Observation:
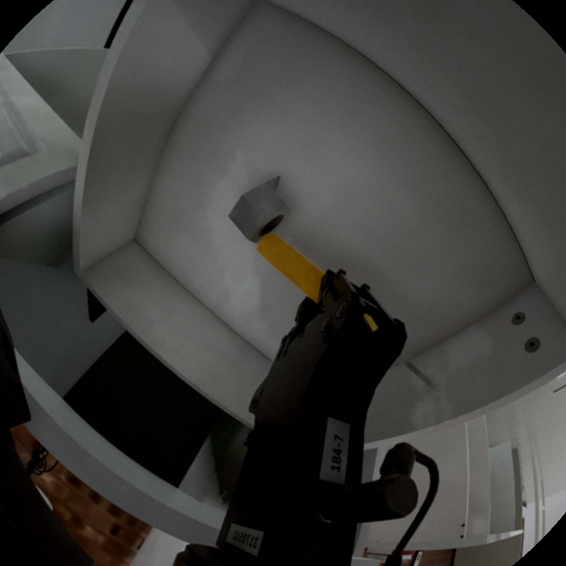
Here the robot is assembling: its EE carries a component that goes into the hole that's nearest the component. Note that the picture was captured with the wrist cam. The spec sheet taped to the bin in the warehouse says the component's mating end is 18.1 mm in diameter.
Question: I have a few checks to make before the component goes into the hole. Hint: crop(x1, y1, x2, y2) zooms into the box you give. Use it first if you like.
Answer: crop(250, 190, 380, 320)
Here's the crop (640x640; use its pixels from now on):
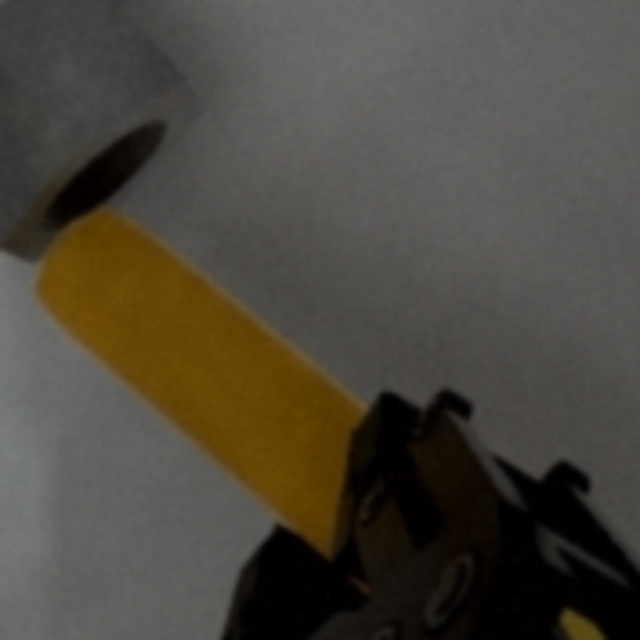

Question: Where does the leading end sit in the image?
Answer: (63, 245)

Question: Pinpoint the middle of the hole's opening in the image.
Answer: (104, 177)

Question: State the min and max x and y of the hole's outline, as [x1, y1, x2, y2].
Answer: [41, 120, 166, 231]

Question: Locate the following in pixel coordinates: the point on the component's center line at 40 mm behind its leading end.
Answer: (286, 431)

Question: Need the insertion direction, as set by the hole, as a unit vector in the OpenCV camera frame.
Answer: [-0.64, -0.76, 0.05]

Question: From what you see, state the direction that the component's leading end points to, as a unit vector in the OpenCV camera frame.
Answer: [-0.76, -0.64, 0.11]

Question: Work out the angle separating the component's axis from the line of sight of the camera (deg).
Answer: 74 degrees

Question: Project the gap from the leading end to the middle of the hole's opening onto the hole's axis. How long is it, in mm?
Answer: 3 mm

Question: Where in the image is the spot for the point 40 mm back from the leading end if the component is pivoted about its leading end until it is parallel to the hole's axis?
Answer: (251, 467)

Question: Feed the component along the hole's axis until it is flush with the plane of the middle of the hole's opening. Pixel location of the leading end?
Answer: (47, 227)

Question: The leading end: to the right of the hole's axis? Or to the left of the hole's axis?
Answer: left

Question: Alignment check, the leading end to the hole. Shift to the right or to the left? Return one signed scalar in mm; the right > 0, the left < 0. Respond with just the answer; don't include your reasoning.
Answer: 11

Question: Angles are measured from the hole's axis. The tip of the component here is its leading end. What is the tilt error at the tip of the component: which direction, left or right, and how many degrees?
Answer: Left, 10°

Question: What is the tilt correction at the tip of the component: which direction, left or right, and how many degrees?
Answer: Right, 10°

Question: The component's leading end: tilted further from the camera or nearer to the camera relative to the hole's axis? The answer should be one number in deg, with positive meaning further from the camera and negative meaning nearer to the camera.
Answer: 3
